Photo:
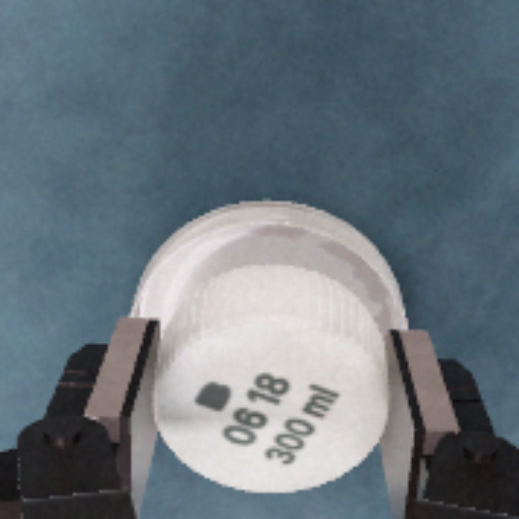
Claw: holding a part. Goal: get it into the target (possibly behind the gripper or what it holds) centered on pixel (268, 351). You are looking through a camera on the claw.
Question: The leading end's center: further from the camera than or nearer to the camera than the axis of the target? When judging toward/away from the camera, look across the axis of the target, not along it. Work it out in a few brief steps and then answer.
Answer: Leading end at (273, 351), target at (268, 351)
Gap along the axis ≈ 26.7 mm
Pushed straight in, it lands at (273, 286)
Its miss has a component of 64.9 px nearer to the camera
Scale that way ≈ 4.22 px/mm
Offset = 64.9 / 4.22 = 15.4 mm
Final answer: nearer

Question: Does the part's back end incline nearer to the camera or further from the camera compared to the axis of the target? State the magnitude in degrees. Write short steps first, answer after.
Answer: If it were straight, the part would be seen about 30° from end-on
It's seen about 39° from end-on
Its back end leans 39 - 30 = 9° further from the camera, so its leading end points nearer to the camera
Final answer: further, 9 degrees

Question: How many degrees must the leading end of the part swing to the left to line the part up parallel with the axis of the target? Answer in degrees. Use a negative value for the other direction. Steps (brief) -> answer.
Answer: Leading end at (273, 351)
10 mm back along its center line: (271, 386)
If it were straight, that would be at (272, 379)
The difference has a component of 0.6 px to the left
At about 5.73 px/mm, that's 0.6 / 5.73 = 0.1 mm
Its back end leans asin(0.1 / 10) = 1° that way, so its leading end points to the right
Final answer: 1

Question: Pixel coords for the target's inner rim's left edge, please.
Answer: (130, 349)

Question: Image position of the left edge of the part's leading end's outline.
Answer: (165, 348)

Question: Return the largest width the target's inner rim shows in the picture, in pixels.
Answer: 273 px

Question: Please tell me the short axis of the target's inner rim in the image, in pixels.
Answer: 236 px

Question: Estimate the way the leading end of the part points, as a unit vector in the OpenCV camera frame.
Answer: [-0.02, -0.62, 0.79]

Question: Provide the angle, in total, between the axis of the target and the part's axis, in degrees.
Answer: 9 degrees
